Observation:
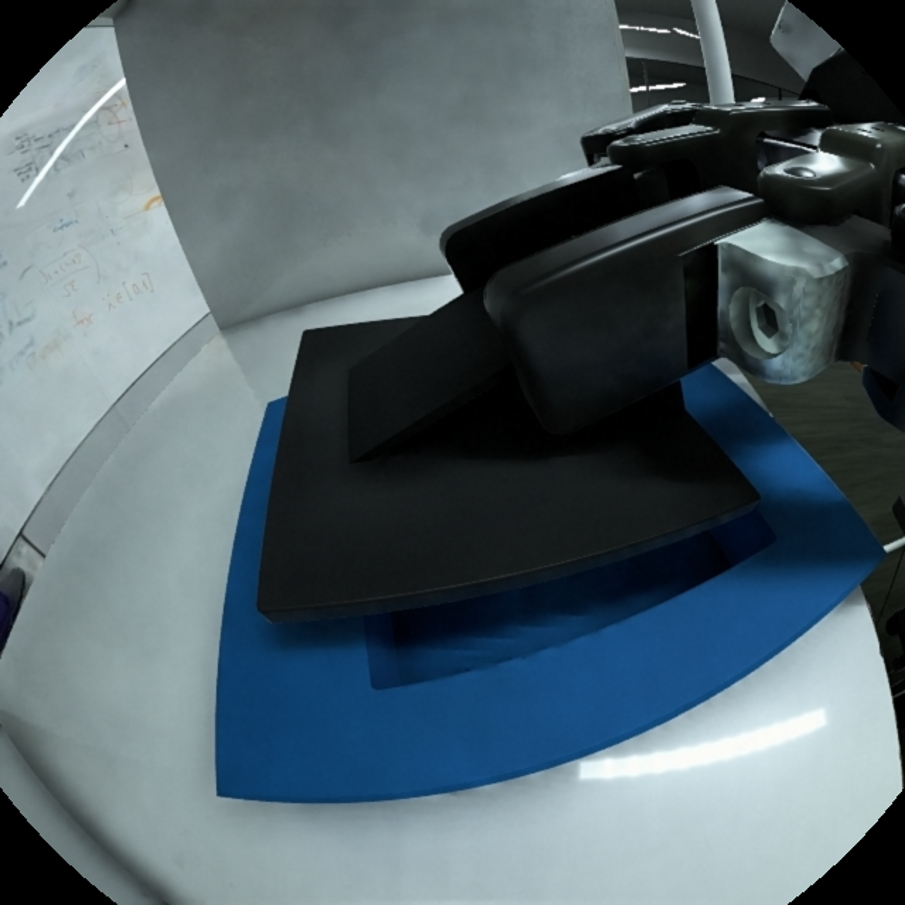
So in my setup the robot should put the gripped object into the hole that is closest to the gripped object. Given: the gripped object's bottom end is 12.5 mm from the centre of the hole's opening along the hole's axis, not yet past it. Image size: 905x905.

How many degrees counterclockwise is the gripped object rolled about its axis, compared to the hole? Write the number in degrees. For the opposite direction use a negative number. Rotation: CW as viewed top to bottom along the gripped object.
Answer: 0
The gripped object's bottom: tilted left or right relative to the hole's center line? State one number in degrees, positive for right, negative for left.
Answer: -10
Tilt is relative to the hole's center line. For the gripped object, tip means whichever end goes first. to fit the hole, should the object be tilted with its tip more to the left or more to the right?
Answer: right
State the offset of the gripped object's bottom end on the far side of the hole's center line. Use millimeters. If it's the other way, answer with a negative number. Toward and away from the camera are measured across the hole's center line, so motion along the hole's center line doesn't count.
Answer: +2
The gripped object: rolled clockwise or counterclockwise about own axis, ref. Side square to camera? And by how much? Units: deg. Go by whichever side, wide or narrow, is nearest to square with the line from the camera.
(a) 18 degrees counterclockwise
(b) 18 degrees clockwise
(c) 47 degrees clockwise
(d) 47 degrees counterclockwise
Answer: a
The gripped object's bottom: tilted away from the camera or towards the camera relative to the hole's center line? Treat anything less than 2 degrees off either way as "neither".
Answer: neither
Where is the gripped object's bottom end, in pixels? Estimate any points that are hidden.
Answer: [487, 409]
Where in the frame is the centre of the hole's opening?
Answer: [533, 463]
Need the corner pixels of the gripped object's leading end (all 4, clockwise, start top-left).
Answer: [306, 347], [575, 320], [749, 516], [270, 628]
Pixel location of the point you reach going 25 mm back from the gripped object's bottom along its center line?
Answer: [494, 265]
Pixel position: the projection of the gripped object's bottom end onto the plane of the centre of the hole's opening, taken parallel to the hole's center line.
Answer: [494, 460]
